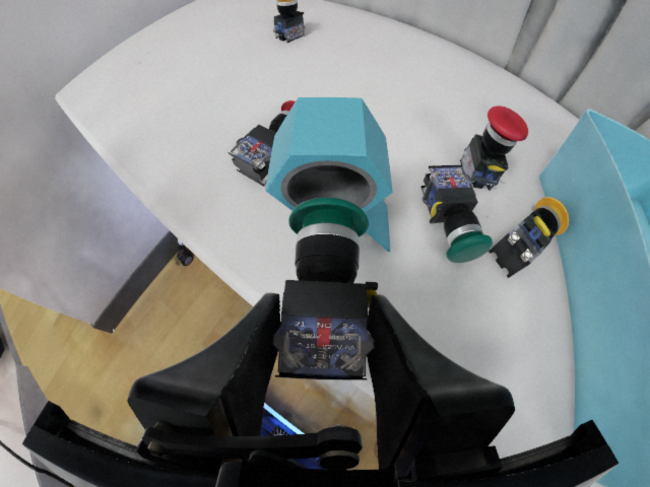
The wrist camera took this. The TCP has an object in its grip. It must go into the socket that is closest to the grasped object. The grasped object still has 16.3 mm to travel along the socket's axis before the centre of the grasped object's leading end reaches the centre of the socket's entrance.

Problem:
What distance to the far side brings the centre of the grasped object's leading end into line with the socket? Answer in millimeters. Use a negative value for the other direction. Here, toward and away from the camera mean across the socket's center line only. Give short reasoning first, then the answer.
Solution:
Leading end at (328, 215), socket at (328, 191)
Gap along the axis ≈ 16.3 mm
Pushed straight in, it lands at (329, 187)
Its miss has a component of 3.7 px to the near side
Scale that way ≈ 1.1 px/mm
Offset = 3.7 / 1.1 = 3.4 mm
So: 3.4
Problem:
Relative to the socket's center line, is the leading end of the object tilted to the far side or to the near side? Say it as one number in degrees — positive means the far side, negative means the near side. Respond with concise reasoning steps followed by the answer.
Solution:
If it were straight, the object would be seen about 60° from end-on
It's seen about 59° from end-on
Its tail end leans 60 - 59 = 1° to the near side, so its leading end points to the far side
So: 1
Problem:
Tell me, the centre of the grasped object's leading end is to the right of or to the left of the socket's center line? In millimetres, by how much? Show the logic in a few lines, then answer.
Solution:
Leading end at (328, 215), socket at (328, 191)
Gap along the axis ≈ 16.3 mm
Pushed straight in, it lands at (329, 187)
Its miss has a component of 0.8 px right
Scale that way ≈ 1.93 px/mm
Offset = 0.8 / 1.93 = 0.4 mm
So: Right, 0.4 mm
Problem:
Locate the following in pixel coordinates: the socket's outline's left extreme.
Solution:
(287, 190)
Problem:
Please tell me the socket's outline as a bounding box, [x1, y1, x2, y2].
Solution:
[287, 165, 370, 212]
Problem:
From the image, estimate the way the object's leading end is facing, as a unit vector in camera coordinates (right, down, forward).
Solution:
[0.05, -0.90, 0.43]
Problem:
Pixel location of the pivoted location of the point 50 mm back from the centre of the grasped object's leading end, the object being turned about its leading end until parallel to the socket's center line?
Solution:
(326, 318)
